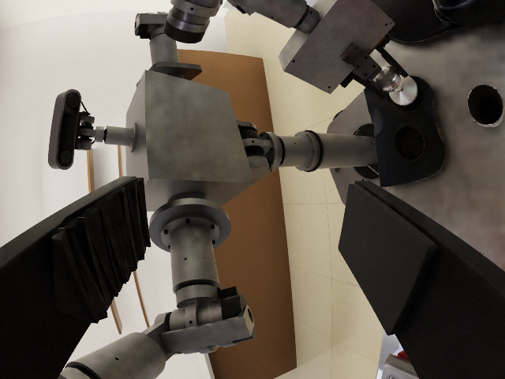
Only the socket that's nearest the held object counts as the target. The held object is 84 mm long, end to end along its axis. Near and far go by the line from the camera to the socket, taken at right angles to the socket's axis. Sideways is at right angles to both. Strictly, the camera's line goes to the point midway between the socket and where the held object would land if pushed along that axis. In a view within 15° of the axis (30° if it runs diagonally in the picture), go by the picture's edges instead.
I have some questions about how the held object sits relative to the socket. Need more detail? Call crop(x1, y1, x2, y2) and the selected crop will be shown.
crop(350, 40, 450, 140)
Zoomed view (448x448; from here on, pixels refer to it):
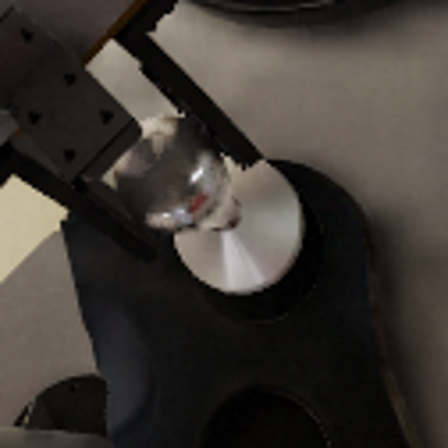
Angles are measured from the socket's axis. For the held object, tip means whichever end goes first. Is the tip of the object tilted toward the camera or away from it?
away
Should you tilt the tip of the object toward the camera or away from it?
toward
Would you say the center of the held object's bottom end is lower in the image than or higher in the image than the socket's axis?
Higher
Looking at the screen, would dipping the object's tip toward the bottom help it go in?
No
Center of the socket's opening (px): (252, 245)
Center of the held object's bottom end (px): (239, 225)
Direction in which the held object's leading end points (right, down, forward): [0.82, -0.08, 0.56]
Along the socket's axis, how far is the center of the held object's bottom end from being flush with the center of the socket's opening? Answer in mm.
Unclear at this size: probably 0 to 49 mm. A closer look would settle it.
